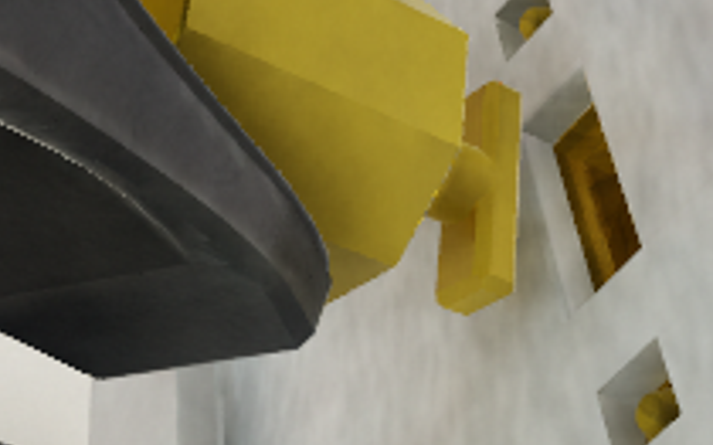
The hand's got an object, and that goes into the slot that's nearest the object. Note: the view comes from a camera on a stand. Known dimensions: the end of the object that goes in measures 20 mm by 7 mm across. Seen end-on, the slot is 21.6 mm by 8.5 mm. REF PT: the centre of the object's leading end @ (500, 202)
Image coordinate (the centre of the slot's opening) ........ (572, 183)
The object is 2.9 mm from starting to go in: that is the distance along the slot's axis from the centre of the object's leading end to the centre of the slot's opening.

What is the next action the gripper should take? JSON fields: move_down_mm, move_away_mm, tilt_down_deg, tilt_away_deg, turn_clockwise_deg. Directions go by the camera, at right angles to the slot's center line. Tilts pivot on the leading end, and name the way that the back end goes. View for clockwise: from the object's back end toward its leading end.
{"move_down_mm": -4.0, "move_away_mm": -4.8, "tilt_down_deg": -1, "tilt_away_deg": -1, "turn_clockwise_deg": -20}

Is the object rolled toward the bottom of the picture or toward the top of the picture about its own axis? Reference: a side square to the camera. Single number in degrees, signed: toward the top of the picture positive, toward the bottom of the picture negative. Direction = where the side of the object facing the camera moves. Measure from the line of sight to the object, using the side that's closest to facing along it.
33.8
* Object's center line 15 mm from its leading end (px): (360, 143)
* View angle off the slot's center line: 54.5°
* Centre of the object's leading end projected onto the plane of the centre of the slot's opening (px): (525, 213)
